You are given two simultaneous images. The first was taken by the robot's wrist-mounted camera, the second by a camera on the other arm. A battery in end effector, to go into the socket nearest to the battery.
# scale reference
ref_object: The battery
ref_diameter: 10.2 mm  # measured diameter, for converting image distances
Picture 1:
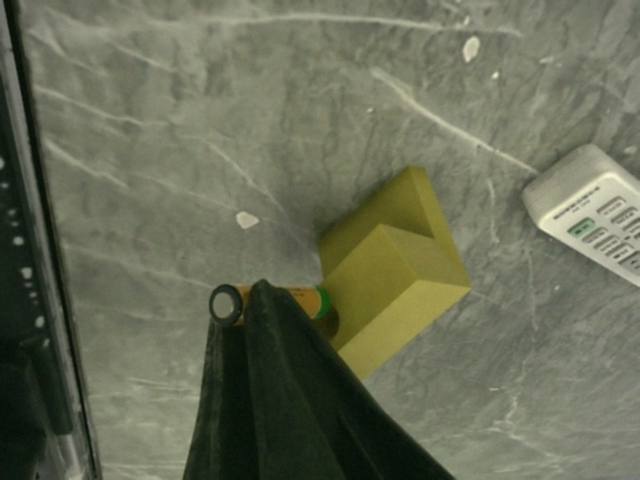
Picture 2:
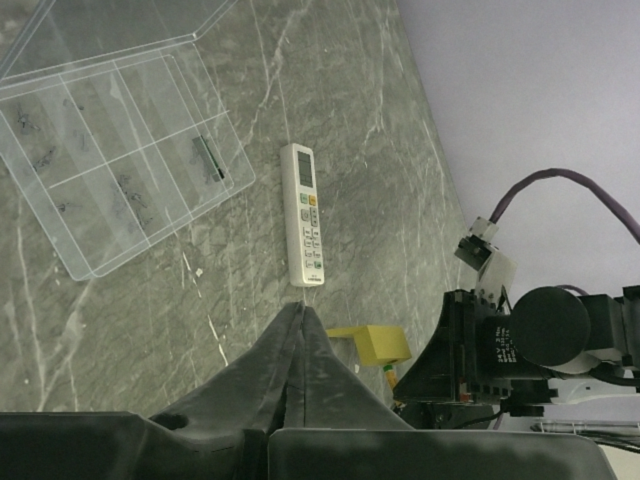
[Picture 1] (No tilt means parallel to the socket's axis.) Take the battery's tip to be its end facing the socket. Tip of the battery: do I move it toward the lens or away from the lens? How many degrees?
Toward the lens, 9°
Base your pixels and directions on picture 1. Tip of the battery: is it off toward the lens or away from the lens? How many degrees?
Away from the lens, 9°
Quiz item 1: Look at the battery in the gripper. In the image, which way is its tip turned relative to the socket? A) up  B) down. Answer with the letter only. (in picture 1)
A
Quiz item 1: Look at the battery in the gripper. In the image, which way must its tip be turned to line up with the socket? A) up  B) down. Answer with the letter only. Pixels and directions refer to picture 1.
B
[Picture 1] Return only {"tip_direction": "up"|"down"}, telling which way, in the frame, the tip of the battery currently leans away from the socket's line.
{"tip_direction": "up"}
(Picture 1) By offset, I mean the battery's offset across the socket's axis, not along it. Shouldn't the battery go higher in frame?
No
